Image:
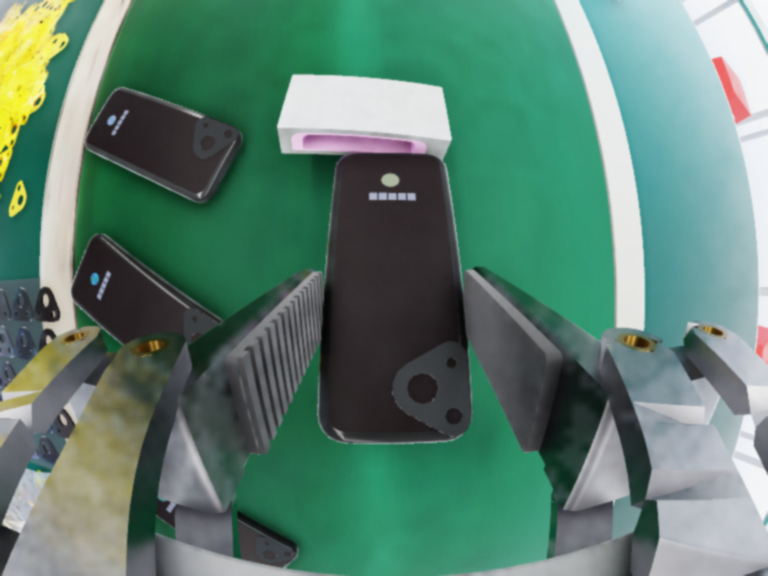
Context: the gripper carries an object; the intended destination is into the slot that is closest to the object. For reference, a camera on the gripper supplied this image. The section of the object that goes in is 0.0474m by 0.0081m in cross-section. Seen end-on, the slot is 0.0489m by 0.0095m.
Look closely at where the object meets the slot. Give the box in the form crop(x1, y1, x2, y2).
crop(180, 10, 610, 440)
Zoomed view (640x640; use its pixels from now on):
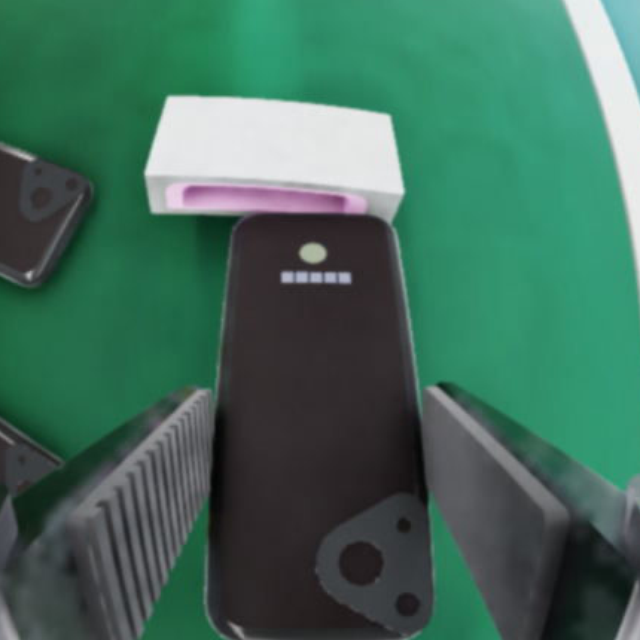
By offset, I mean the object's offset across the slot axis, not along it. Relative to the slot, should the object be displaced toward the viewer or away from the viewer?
Toward the viewer
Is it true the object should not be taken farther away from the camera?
Yes
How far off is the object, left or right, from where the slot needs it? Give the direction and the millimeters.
13.9 mm right
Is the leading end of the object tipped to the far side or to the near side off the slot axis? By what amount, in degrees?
far side, 5°
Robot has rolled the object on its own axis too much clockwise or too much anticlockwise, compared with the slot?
anticlockwise
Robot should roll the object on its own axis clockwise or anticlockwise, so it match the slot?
clockwise
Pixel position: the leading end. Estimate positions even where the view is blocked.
(313, 218)
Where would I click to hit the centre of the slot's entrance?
(266, 199)
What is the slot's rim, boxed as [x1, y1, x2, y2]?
[181, 184, 352, 217]
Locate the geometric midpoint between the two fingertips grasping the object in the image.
(318, 429)
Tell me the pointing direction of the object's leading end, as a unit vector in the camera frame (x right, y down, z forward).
[-0.01, -0.92, 0.40]
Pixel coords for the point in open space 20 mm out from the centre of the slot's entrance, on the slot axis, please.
(263, 253)
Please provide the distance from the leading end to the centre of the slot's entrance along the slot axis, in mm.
2.1 mm
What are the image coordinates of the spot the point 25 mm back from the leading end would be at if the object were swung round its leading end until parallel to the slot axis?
(314, 286)
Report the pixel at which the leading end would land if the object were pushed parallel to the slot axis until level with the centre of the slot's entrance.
(313, 212)
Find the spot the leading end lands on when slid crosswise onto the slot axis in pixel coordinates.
(266, 204)
